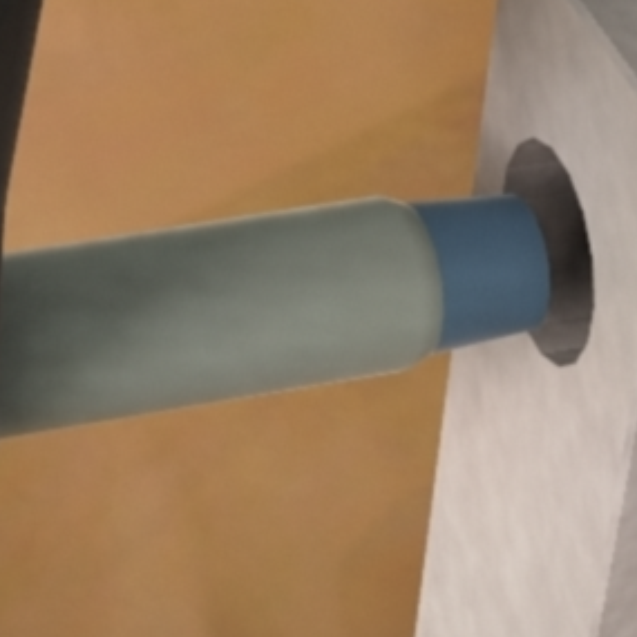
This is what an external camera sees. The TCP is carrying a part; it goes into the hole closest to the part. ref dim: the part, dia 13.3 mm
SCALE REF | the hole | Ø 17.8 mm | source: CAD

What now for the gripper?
It's lined up and straight, so guide it straight in.
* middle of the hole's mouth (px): (546,252)
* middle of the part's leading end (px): (520,262)
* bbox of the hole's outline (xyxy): [501, 139, 594, 366]
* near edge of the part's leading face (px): (548,258)
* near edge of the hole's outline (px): (590,245)
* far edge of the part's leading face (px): (493,266)
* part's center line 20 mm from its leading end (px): (277,301)
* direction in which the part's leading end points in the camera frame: [0.94, -0.14, 0.32]
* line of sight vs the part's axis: 67°
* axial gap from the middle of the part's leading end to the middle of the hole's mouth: 2 mm
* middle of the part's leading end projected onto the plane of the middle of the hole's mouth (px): (548,258)
